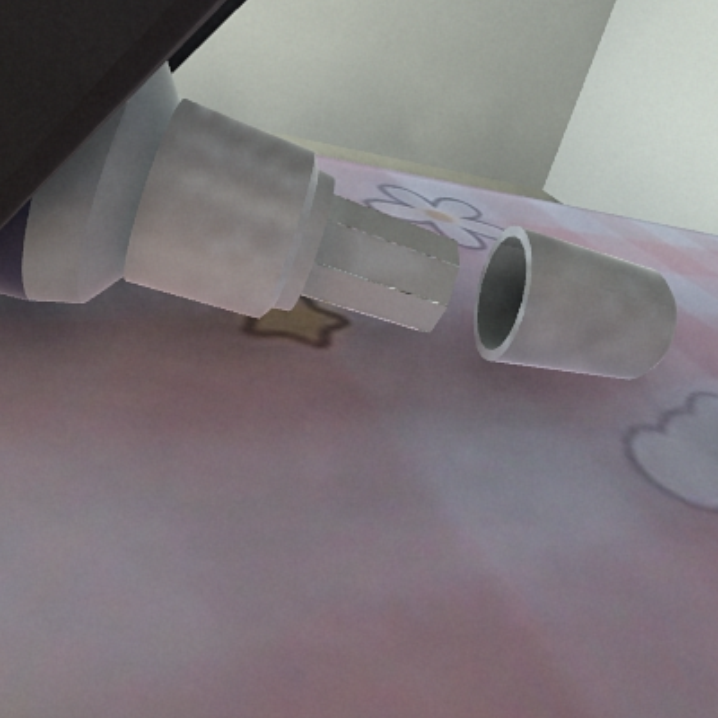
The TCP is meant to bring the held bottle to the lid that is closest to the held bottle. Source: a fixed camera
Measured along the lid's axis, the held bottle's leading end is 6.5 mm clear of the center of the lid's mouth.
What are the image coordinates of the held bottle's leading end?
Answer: (437, 286)
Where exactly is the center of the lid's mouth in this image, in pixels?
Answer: (500, 292)
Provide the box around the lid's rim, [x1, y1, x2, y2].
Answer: [477, 235, 525, 350]
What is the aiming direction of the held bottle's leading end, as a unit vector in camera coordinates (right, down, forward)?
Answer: [0.85, 0.28, 0.44]
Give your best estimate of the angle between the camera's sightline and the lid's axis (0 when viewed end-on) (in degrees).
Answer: 68 degrees
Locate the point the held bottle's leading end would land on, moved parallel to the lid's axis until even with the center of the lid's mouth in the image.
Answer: (480, 296)
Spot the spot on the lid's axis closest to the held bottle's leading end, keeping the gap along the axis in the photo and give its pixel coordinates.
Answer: (454, 282)
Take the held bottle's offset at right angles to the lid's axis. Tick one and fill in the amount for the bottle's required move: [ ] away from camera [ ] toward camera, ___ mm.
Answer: Toward camera, 7.0 mm
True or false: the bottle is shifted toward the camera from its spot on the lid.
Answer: False
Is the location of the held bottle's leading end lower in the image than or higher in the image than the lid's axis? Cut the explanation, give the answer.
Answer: Lower
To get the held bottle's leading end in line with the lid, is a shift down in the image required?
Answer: No
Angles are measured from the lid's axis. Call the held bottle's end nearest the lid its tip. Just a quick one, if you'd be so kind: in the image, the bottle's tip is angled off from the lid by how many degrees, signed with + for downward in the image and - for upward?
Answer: +6°
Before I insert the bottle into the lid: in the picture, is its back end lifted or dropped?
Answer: Lifted
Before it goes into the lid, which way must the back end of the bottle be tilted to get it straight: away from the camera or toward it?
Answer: The back end must be tilted 2° away from the camera.
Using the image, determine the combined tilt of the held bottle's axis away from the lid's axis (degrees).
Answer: 7 degrees
